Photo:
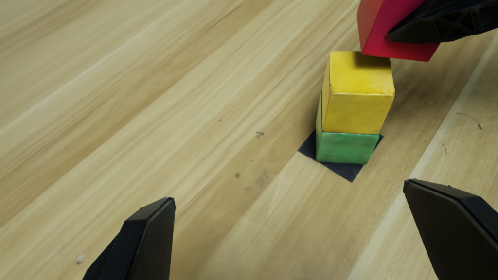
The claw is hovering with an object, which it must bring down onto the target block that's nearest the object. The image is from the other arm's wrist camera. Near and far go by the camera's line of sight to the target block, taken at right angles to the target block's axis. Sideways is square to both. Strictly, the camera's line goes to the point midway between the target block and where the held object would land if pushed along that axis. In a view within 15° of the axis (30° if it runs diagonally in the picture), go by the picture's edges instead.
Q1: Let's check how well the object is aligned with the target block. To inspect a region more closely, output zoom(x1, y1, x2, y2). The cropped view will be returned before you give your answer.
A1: zoom(250, 0, 460, 210)
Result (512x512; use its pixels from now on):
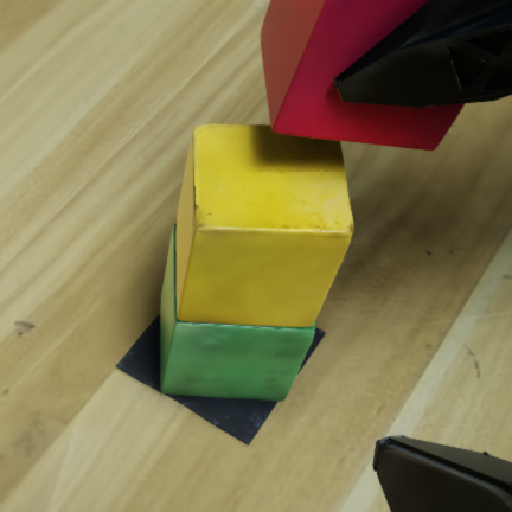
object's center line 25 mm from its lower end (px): (384, 1)
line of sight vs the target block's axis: 47.5 degrees
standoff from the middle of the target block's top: 13 mm
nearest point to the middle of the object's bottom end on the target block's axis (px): (281, 135)
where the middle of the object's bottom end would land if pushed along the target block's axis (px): (327, 130)
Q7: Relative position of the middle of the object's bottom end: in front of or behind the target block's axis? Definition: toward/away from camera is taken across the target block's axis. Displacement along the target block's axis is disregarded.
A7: behind
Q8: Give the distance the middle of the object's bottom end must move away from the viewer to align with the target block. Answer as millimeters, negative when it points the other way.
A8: -21
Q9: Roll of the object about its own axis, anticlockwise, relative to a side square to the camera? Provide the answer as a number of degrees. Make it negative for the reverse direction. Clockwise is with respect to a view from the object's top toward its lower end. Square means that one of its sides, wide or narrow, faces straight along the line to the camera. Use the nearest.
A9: 22.9
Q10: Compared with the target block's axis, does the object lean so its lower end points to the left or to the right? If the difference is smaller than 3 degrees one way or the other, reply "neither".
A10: left
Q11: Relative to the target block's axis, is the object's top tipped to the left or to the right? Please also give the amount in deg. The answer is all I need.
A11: right, 5.7 degrees
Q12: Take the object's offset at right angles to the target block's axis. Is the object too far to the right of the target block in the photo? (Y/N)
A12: Y
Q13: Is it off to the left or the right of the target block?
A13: right
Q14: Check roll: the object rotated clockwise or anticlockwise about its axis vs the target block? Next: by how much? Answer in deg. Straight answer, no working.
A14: clockwise, 0.1 degrees
